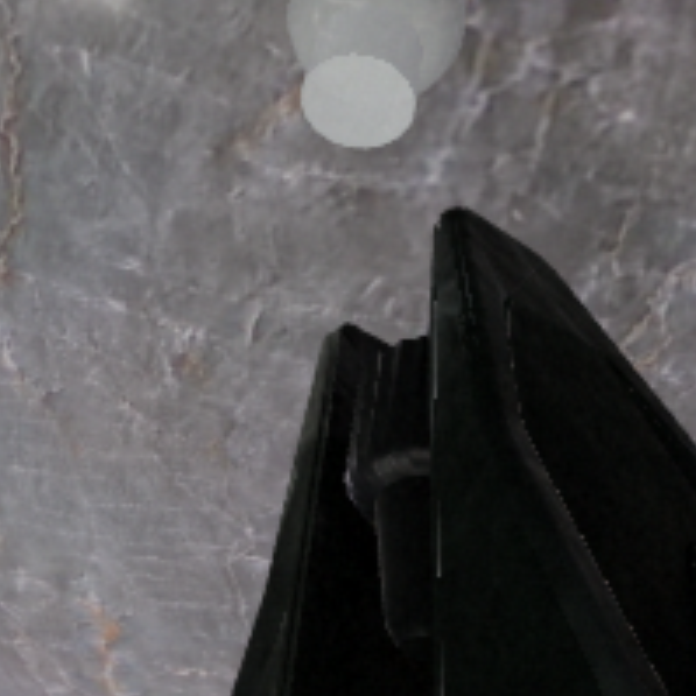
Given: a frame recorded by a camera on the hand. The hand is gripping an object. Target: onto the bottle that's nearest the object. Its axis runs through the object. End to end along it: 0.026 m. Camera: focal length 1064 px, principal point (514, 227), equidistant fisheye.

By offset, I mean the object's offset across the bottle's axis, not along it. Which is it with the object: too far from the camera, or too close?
Too far from the camera, 10.6 mm.
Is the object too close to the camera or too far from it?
Too far
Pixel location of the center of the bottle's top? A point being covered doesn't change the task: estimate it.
(357, 102)
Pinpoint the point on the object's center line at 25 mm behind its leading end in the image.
(428, 643)
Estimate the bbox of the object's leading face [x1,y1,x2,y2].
[358, 333, 528, 442]
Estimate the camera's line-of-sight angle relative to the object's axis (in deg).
50 degrees
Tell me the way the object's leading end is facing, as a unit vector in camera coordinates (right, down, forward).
[0.00, -0.66, 0.75]
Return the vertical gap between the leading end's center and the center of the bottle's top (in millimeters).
26.9 mm
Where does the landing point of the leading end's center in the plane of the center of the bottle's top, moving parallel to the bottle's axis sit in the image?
(457, 196)
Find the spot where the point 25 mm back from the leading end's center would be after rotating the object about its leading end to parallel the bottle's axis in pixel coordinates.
(426, 644)
